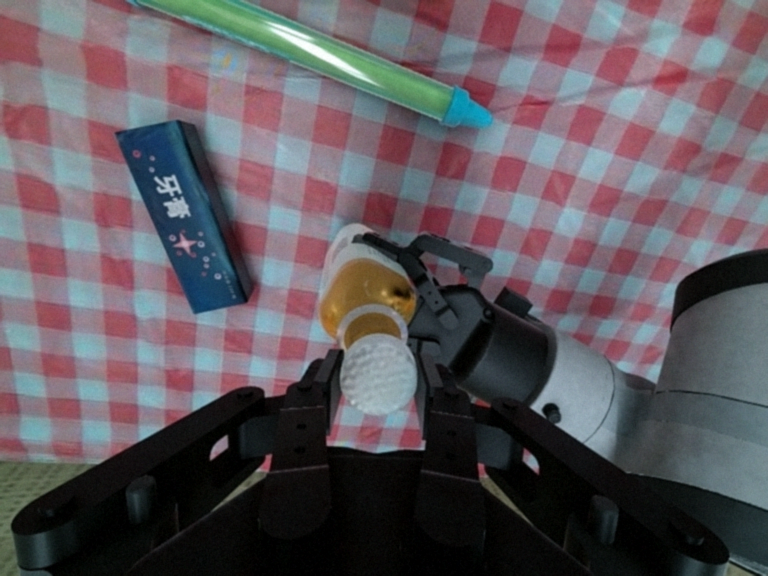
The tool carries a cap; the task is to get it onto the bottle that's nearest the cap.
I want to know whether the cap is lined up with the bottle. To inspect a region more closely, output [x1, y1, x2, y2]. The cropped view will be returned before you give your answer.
[300, 270, 440, 410]
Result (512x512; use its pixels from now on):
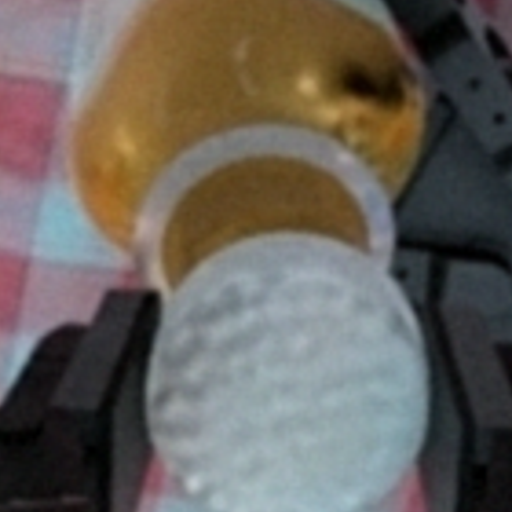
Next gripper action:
Tilt the cap's back end 5 degrees right and 14 degrees away from the camera, pivoting on its leading end. Shift the cap 3.4 mm away from the camera. Then guide it straight on.
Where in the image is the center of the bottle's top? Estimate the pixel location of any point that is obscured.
(271, 285)
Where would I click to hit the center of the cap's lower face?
(289, 360)
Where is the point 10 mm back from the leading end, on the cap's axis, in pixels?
(287, 393)
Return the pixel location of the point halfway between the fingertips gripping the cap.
(288, 385)
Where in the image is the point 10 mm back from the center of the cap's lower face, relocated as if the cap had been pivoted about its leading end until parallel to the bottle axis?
(297, 409)
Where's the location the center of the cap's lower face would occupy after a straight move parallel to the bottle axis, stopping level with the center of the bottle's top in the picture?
(273, 265)
